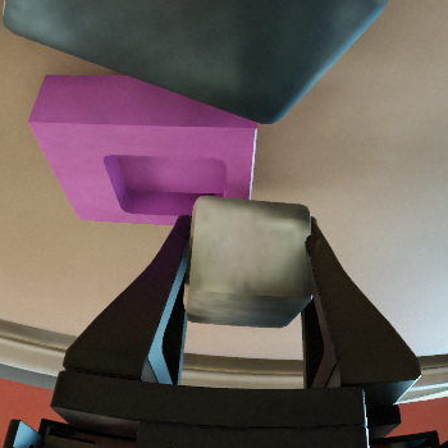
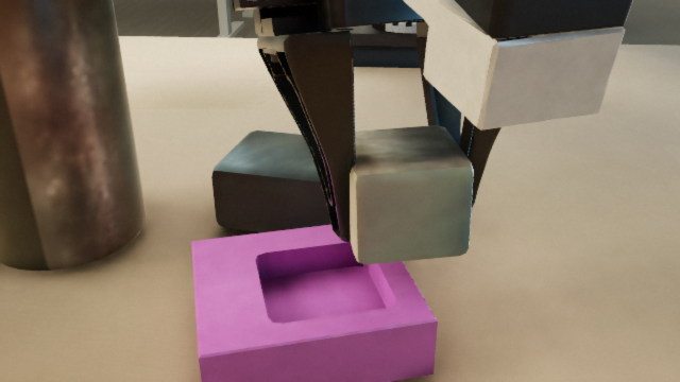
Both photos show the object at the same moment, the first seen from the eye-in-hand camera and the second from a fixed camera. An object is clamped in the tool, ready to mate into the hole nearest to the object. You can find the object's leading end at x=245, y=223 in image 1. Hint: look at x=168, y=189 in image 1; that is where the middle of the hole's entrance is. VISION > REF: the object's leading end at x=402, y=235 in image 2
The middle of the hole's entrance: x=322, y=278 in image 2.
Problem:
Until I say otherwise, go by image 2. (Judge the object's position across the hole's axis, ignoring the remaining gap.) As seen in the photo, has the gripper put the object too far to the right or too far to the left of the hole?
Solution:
It has put it too far to the right.

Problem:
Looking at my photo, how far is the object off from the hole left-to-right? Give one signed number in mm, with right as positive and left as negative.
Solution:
+29 mm

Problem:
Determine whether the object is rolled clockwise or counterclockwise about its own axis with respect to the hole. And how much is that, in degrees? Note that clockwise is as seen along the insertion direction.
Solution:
6° clockwise

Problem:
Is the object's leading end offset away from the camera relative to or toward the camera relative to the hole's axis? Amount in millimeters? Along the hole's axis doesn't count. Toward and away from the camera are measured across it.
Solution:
8 mm away

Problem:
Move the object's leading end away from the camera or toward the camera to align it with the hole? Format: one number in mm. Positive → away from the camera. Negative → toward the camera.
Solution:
-8

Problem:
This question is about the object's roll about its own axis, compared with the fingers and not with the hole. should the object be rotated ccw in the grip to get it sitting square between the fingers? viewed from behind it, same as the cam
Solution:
yes
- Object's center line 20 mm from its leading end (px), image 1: x=244, y=273
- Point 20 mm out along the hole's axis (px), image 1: x=163, y=235
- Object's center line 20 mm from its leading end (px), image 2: x=402, y=185
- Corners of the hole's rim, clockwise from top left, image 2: x=254, y=254, x=365, y=240, x=399, y=305, x=269, y=325
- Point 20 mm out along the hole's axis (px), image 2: x=321, y=230
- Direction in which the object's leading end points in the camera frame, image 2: [0.03, 0.90, 0.44]
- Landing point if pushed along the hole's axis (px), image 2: x=400, y=267
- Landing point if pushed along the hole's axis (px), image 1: x=245, y=190

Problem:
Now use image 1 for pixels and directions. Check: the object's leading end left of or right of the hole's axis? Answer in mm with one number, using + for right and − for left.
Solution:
30

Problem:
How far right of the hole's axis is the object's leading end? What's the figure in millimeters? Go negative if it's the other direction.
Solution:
30
